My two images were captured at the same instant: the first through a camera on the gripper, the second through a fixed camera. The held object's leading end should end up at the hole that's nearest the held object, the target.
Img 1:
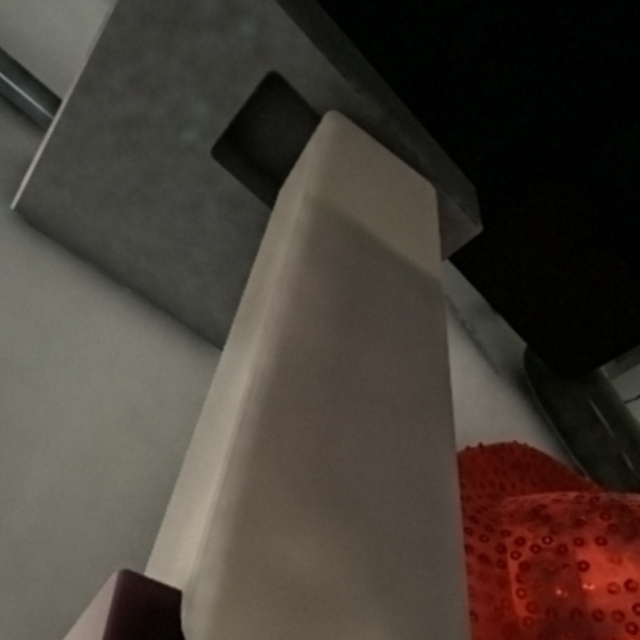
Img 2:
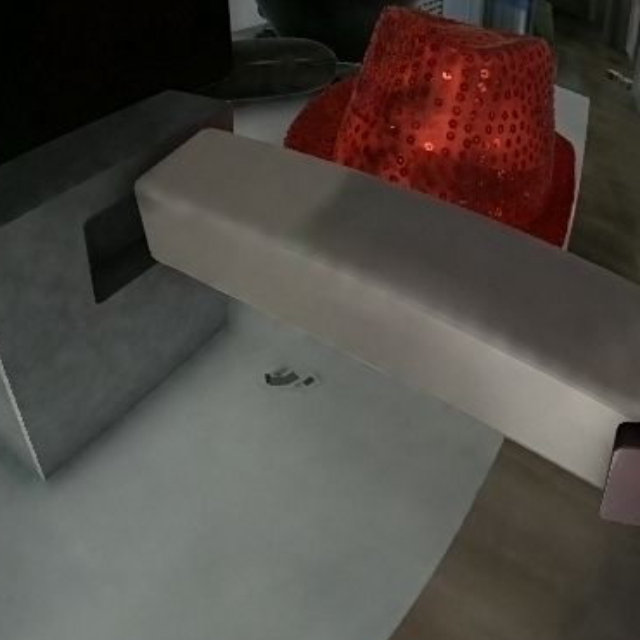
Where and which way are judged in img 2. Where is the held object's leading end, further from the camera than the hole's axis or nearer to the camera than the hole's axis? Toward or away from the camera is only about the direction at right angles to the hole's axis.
Further

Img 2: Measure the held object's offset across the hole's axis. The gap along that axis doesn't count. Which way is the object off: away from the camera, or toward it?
away

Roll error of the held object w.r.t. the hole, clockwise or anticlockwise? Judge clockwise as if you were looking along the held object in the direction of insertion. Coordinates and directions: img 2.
Anticlockwise

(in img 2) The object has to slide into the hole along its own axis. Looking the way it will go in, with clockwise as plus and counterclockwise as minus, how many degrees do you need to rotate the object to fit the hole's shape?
+10°

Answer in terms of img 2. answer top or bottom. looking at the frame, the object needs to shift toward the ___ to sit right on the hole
bottom

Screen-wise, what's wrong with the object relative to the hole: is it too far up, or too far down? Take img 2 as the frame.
It's too far up on the screen.

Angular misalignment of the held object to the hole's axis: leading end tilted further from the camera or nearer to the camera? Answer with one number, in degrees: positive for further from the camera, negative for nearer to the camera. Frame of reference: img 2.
1

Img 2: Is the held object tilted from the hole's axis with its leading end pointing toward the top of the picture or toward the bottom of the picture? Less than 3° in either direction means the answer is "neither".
neither
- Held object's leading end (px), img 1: x=358, y=188
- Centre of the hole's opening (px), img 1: x=294, y=165
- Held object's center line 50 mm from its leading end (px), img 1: x=340, y=294
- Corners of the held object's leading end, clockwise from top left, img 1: x=333, y=105, x=436, y=185, x=377, y=256, x=282, y=191
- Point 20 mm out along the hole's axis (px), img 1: x=282, y=201
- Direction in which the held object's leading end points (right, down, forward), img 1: [0.08, -0.73, 0.67]
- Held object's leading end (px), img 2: x=176, y=189
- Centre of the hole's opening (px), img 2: x=136, y=236
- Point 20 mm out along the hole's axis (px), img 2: x=192, y=261
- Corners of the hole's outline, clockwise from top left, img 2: x=82, y=221, x=175, y=167, x=179, y=247, x=96, y=306
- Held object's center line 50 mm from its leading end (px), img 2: x=334, y=252
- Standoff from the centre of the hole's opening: 2.3 mm
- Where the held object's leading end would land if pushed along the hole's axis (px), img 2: x=170, y=187
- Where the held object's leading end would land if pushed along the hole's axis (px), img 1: x=358, y=184
